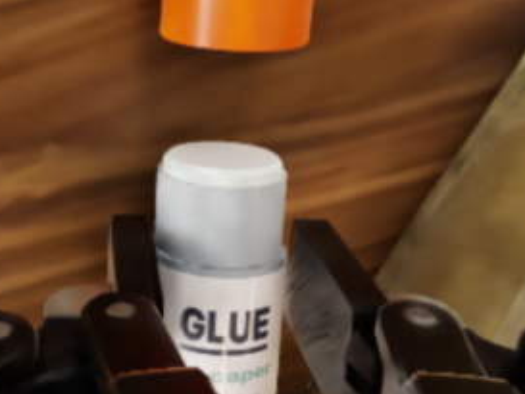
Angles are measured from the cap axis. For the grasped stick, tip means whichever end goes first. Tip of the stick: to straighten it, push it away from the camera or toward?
Toward

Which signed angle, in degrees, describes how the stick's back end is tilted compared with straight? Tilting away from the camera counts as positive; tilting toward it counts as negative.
-3°

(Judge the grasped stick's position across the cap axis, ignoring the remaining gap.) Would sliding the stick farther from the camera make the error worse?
No

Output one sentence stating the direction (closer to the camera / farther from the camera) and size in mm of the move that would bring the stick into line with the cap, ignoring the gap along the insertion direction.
Move it 3.4 mm farther from the camera.

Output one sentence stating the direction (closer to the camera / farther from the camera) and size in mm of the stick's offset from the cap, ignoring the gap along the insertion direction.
The stick is 3.4 mm closer to the camera.
